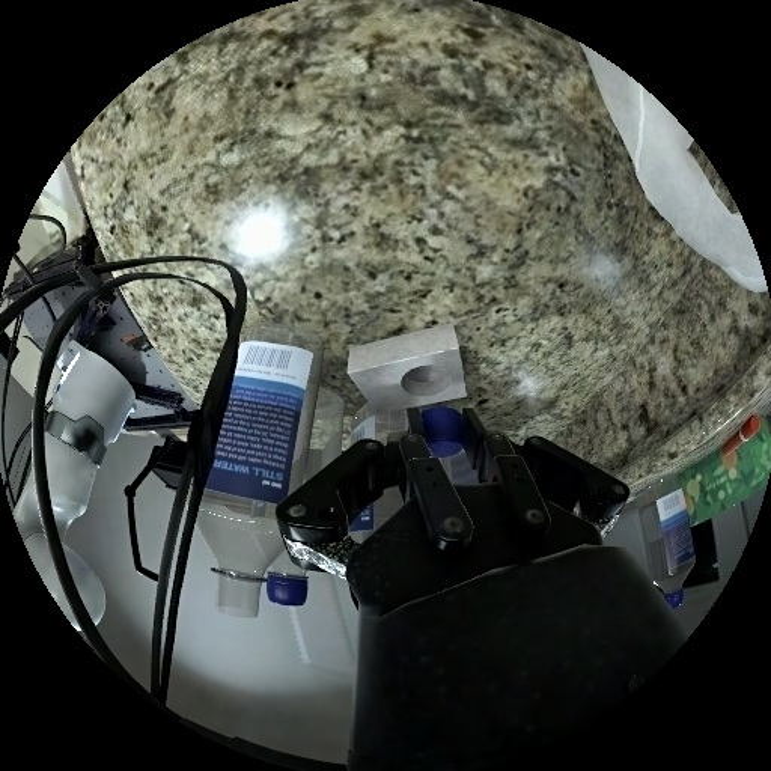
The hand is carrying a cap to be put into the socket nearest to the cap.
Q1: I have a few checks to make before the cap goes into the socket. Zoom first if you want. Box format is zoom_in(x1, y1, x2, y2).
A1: zoom_in(340, 320, 500, 480)
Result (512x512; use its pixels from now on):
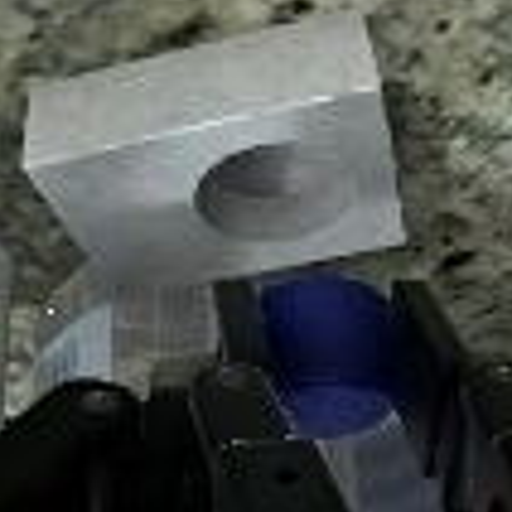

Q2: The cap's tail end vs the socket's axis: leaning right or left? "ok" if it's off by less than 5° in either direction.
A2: ok

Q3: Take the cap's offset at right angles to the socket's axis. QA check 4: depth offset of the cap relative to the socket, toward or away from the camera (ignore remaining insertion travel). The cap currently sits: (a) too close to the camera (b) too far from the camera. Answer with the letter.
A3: a

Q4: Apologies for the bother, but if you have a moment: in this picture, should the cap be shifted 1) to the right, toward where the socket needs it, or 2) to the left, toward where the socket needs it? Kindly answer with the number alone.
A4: 2

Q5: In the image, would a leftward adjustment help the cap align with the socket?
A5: Yes

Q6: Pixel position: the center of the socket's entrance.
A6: (276, 196)

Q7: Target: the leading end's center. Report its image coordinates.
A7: (314, 313)

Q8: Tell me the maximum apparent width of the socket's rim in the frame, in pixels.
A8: 163 px

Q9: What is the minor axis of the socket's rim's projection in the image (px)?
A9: 99 px

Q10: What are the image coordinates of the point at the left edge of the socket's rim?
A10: (195, 206)

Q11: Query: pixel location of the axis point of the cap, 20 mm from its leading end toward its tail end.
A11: (322, 405)

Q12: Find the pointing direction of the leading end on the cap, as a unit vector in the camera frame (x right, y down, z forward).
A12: [0.03, -0.80, 0.61]

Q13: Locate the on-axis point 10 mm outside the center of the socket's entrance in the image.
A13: (280, 233)

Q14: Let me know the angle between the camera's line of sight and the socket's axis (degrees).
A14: 53°

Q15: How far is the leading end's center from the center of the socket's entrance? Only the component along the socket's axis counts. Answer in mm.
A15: 33 mm

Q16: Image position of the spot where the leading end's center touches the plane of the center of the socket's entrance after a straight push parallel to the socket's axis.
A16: (297, 182)

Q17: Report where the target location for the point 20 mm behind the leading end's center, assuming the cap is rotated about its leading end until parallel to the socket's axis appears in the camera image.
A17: (325, 406)
